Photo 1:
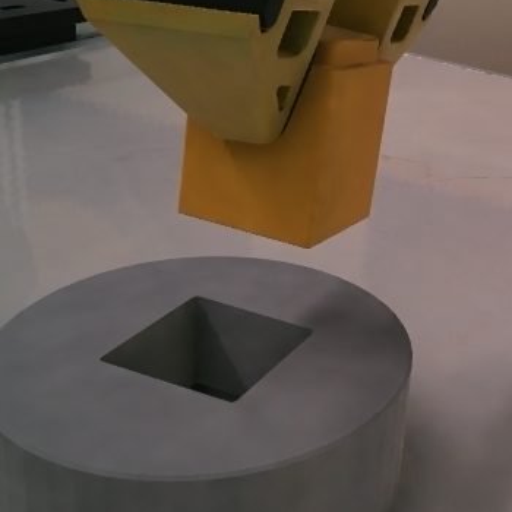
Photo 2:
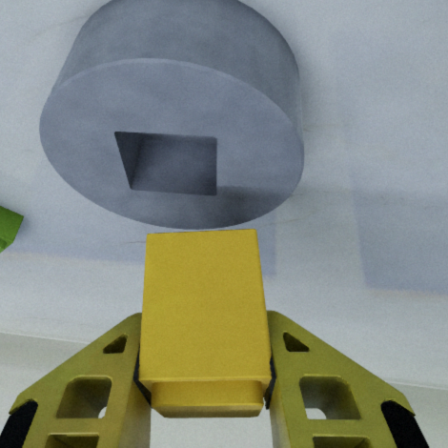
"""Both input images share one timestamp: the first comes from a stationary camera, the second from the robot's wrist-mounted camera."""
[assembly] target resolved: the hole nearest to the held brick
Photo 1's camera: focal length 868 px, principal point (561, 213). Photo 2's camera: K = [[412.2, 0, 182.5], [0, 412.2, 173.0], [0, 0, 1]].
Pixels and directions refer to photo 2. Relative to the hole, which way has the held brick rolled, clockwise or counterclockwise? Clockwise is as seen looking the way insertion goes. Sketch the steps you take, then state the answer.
Across its leading end, its midline runs from (154, 256) to (254, 252)
Matched to the hole, that would run from (153, 255) to (254, 252)
So it's rolled about 2° counterclockwise
=> Counterclockwise
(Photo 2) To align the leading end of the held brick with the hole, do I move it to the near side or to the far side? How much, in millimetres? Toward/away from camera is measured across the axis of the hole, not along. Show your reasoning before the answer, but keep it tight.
Photo 2: leading end at (203, 254), hole at (169, 166)
Photo 1: leading end at (279, 214), hole at (213, 344)
Let g be the gap along the axis, d the offset away from photo 2's camera, and s the offset to the right in photo 2
s ≈ 15.7 mm
In photo 2 it looks 25.3 mm out along the axis: 0.8 g + 0.6 d - 0.04 s = 25.3
In photo 1 it looks 29.1 mm out along the axis: 0.84 g - 0.36 d + 0.39 s = 29.1
Solving: g = 29.2 mm, d = 4.3 mm
=> Near side, 4.3 mm
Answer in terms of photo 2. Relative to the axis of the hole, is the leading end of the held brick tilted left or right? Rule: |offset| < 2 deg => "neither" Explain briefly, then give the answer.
Leading end at (203, 254)
30 mm back along its center line: (207, 355)
If it were straight, that would be at (192, 354)
The difference has a component of 14.4 px right
At about 3.66 px/mm, that's 14.4 / 3.66 = 3.9 mm
Its tail end leans asin(3.9 / 30) = 7° that way, so its leading end points left
=> Left
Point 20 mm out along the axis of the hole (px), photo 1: (213, 267)
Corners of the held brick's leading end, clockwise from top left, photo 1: (174, 212), (254, 184), (370, 216), (308, 249)
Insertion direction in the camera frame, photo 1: [-0.16, 0.91, 0.38]
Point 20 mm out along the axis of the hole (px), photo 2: (159, 215)
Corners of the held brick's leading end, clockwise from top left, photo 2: (145, 233), (256, 228), (252, 272), (161, 275)
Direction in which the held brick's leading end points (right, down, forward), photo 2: [0.00, -0.81, 0.59]
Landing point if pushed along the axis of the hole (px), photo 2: (212, 180)
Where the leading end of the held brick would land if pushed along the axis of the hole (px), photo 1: (274, 322)
